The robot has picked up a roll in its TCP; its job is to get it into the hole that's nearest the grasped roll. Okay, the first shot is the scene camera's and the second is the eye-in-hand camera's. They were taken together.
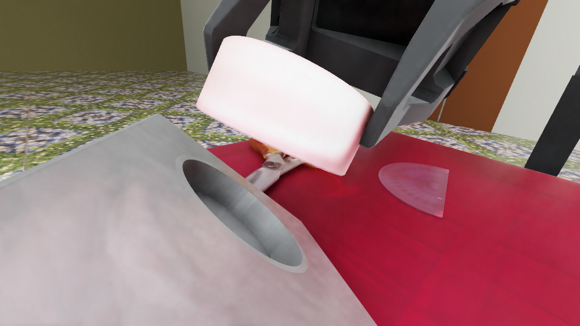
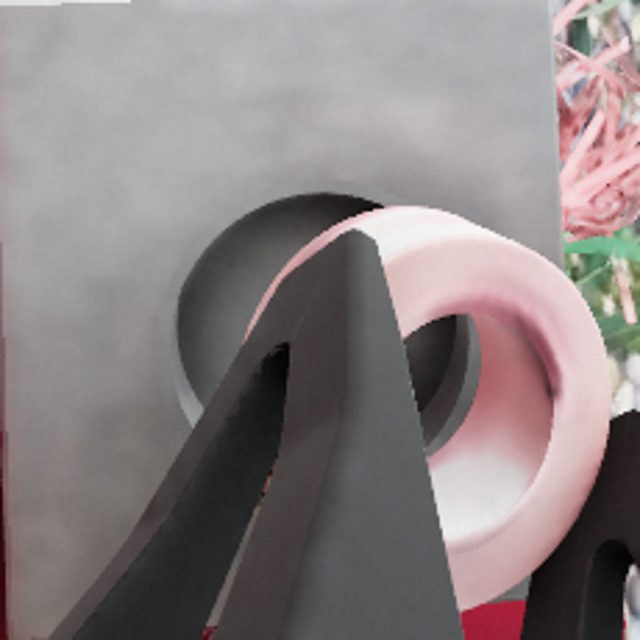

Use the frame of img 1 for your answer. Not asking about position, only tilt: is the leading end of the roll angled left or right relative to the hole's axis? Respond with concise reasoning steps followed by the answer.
Leading end at (272, 141)
10 mm back along its center line: (287, 109)
If it were straight, that would be at (295, 115)
The difference has a component of 9.9 px left
At about 3.53 px/mm, that's 9.9 / 3.53 = 2.8 mm
Its tail end leans asin(2.8 / 10) = 16° that way, so its leading end points right
=> Right
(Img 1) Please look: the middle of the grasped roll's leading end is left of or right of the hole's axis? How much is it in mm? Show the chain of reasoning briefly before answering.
Leading end at (272, 141), hole at (246, 208)
Gap along the axis ≈ 20.8 mm
Pushed straight in, it lands at (224, 195)
Its miss has a component of 25.0 px left
Scale that way ≈ 3.35 px/mm
Offset = 25.0 / 3.35 = 7.5 mm
=> 7.5 mm left
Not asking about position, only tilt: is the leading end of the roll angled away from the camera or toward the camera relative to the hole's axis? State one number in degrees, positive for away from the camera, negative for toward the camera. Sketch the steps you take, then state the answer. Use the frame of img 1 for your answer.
If it were straight, the roll would be seen about 92° from end-on
It's seen about 87° from end-on
Its tail end leans 92 - 87 = 5° toward the camera, so its leading end points away from the camera
=> 5
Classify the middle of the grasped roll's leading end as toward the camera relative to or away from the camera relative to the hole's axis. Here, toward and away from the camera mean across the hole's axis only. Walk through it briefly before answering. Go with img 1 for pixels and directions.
Img 1: leading end at (272, 141), hole at (246, 208)
Img 2: leading end at (394, 372), hole at (321, 343)
Let g be the gap along the axis, d the offset away from img 1's camera, and s the offset to the right in img 1
s ≈ -7.4 mm
In img 1 it looks 18.7 mm out along the axis: 0.97 g + 0.24 d + 0.01 s = 18.7
In img 2 it looks 5.1 mm out along the axis: 0.32 g + 0.84 d - 0.43 s = 5.1
Solving: g = 20.7 mm, d = -5.6 mm
=> Toward
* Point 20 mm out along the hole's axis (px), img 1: (289, 160)
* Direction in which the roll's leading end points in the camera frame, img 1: [-0.43, 0.90, 0.10]
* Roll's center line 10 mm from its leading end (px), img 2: (426, 399)
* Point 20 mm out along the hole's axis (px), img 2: (328, 394)
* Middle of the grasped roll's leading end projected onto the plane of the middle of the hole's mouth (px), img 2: (378, 322)
